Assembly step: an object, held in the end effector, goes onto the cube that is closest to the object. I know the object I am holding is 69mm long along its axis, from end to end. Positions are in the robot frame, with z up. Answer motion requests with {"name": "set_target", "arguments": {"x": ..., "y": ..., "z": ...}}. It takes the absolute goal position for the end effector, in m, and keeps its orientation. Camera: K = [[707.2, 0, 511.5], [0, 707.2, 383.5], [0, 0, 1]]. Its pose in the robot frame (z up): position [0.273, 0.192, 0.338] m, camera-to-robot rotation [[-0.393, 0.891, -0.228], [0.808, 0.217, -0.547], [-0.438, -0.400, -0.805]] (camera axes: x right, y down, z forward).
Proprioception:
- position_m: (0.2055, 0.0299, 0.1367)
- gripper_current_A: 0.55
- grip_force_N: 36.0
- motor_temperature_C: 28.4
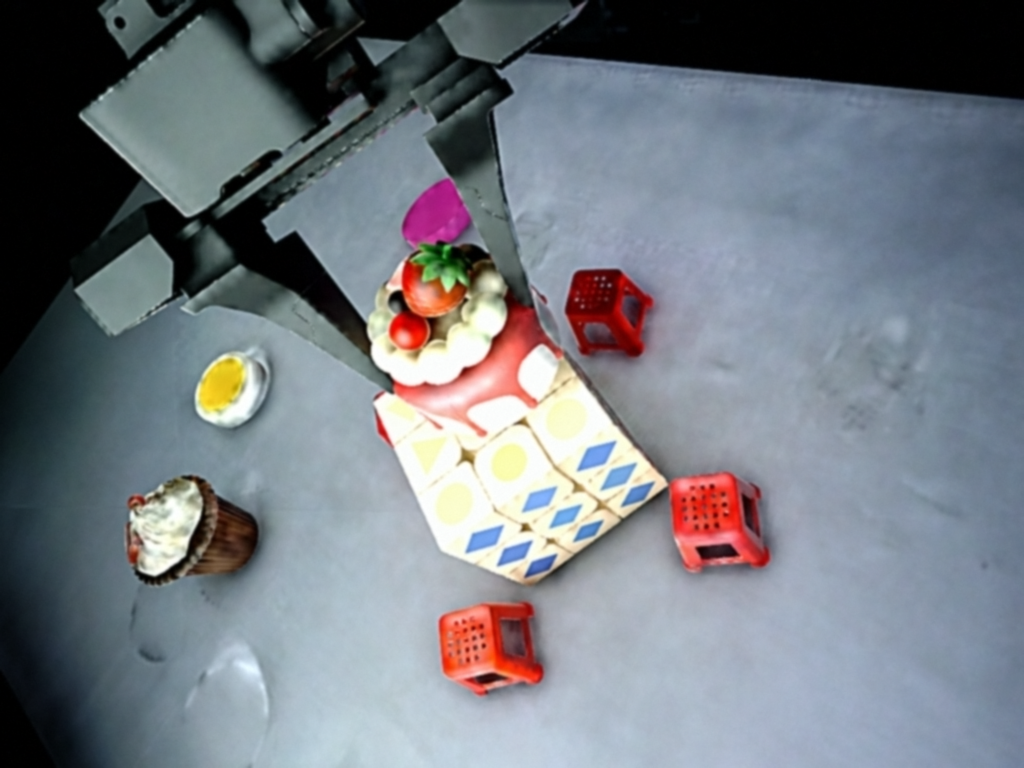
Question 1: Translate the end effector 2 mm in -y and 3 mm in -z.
{"name": "set_target", "arguments": {"x": 0.2055, "y": 0.0279, "z": 0.1337}}
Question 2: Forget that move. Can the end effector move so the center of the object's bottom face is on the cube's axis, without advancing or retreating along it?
{"name": "set_target", "arguments": {"x": 0.2226, "y": 0.0208, "z": 0.1367}}
